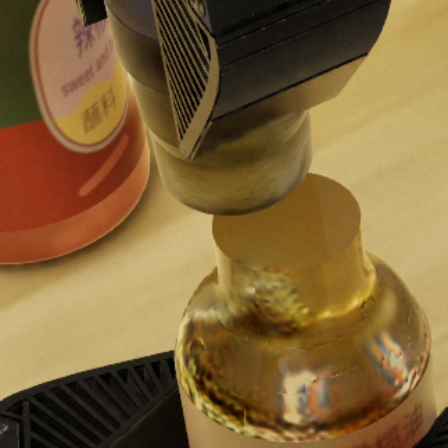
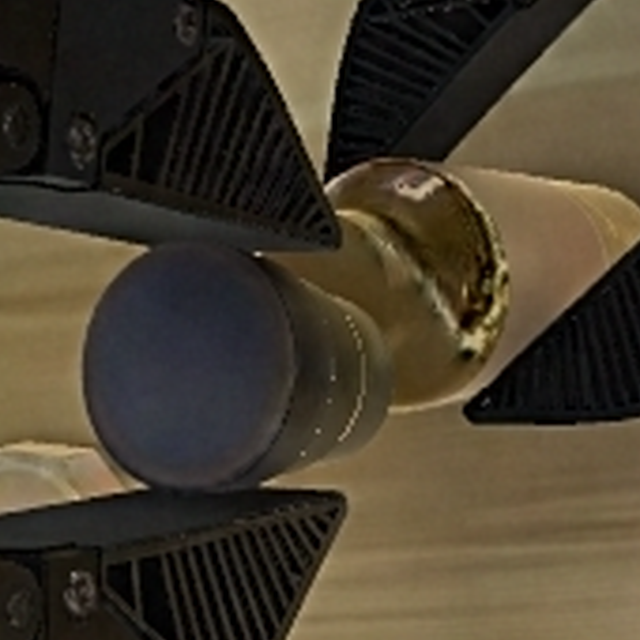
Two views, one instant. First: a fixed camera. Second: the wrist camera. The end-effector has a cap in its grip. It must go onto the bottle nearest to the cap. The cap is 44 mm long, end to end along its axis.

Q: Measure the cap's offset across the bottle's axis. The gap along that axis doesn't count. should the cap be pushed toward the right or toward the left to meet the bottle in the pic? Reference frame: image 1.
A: toward the right
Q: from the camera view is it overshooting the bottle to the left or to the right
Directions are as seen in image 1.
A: to the left
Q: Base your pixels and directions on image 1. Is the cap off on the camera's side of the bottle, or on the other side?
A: the other side
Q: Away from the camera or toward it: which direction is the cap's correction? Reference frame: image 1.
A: Toward the camera.
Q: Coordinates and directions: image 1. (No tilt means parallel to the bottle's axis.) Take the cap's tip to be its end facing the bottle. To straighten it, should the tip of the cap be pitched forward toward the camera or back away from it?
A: The tip should be pitched forward toward the camera.
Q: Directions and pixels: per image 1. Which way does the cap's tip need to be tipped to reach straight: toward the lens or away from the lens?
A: Toward the lens, by 7.6°.
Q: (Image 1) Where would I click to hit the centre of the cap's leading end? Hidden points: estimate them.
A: (235, 156)
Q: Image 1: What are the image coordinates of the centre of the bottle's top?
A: (286, 220)
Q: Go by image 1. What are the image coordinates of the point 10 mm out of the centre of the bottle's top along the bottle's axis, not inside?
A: (280, 174)
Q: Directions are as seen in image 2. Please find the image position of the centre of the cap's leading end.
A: (317, 380)
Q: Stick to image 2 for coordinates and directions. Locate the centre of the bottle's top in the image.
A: (318, 290)
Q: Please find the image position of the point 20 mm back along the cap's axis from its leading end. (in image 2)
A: (263, 376)
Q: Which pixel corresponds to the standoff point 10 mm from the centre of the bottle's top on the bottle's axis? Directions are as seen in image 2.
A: (289, 292)
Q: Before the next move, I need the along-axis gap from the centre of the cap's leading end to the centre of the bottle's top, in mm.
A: 5.0
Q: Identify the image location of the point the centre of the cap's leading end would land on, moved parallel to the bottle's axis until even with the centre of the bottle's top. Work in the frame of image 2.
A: (331, 377)
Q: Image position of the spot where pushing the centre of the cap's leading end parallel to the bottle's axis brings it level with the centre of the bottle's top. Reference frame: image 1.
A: (239, 178)
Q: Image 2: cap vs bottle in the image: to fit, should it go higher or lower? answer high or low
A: high
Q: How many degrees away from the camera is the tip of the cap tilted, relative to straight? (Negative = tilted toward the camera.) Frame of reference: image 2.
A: 4.4°
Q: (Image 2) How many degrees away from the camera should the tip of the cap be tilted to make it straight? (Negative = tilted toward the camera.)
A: -4.4°
